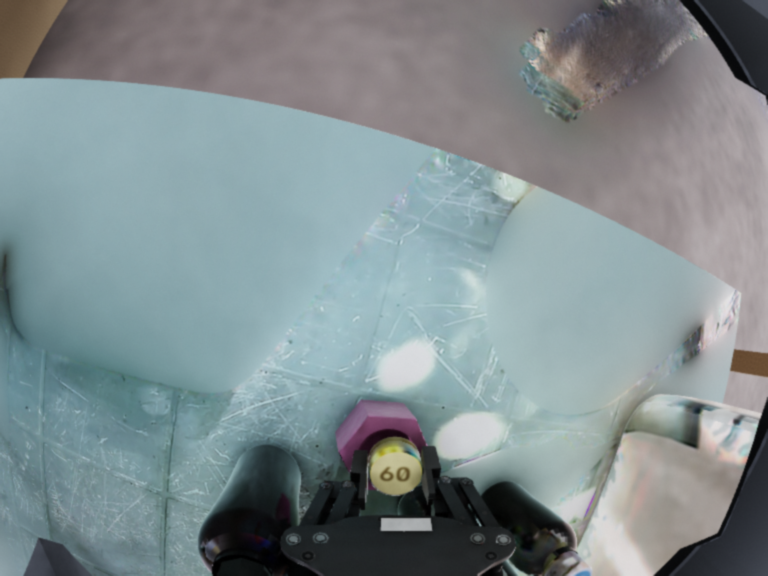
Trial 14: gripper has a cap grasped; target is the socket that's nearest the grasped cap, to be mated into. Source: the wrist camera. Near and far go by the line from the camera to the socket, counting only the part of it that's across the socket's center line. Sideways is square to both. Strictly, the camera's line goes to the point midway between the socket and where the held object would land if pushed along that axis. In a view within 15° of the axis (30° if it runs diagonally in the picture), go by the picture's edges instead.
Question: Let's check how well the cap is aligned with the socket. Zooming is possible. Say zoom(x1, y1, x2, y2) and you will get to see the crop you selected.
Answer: zoom(340, 390, 450, 500)
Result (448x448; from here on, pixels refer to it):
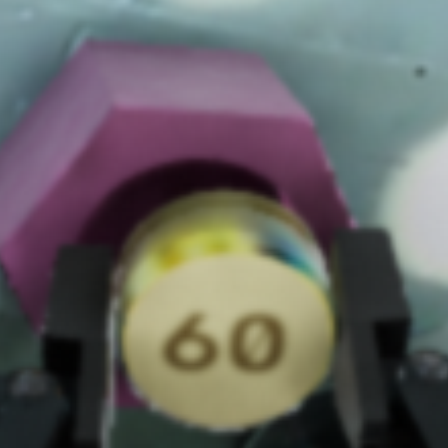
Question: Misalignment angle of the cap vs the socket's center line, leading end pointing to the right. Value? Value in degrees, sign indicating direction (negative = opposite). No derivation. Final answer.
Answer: 10
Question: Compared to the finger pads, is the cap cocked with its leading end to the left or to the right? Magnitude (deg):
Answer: 0°
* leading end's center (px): (221, 282)
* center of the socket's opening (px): (190, 268)
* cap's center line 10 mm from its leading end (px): (223, 316)
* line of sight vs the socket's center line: 27°
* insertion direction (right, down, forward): [-0.18, 0.01, 0.98]
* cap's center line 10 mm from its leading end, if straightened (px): (237, 314)
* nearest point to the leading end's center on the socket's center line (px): (198, 284)
